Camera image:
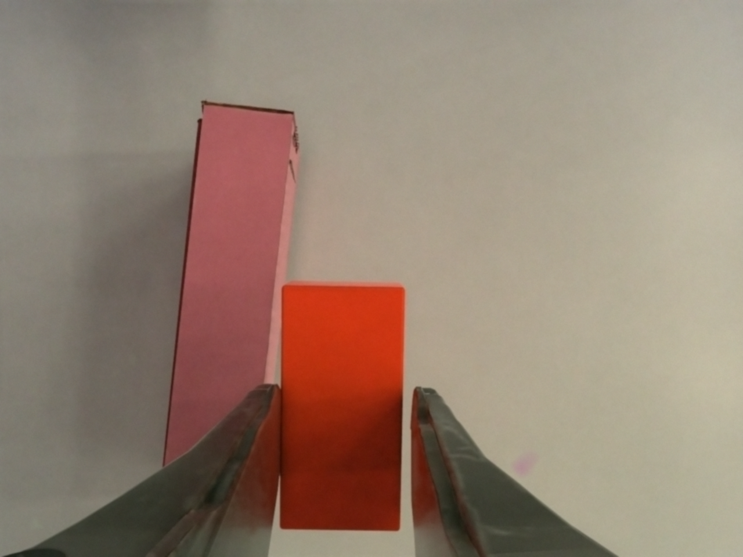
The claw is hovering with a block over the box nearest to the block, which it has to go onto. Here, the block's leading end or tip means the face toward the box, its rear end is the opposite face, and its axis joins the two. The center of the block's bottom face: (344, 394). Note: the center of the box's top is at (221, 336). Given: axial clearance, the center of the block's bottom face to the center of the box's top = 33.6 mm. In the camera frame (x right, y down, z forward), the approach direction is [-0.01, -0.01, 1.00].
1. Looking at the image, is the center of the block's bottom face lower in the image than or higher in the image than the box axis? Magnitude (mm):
lower, 10 mm
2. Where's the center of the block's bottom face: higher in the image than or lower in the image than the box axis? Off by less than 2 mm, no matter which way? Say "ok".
lower
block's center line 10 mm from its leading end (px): (342, 406)
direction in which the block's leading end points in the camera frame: [0.00, -0.07, 1.00]
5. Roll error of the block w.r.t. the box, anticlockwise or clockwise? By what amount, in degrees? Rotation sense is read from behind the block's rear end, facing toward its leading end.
anticlockwise, 5°
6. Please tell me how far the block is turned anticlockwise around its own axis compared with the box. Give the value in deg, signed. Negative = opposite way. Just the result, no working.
5
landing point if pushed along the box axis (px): (347, 372)
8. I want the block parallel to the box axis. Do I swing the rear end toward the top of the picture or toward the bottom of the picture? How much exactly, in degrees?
up, 3°
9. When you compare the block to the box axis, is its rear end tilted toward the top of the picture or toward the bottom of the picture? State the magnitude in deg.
down, 3°
